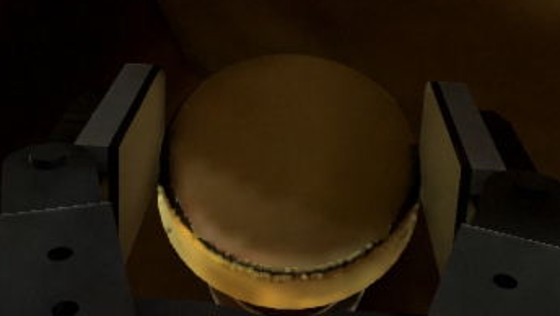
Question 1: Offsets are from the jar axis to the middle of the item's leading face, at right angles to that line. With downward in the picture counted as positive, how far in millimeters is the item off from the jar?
+7 mm

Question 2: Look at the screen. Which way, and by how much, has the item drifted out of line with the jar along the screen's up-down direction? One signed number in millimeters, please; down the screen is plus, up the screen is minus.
+7 mm

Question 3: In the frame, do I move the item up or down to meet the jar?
up

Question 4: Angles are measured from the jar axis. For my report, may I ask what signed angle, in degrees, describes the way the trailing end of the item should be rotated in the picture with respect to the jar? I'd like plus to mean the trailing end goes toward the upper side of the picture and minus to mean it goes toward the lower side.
-15°
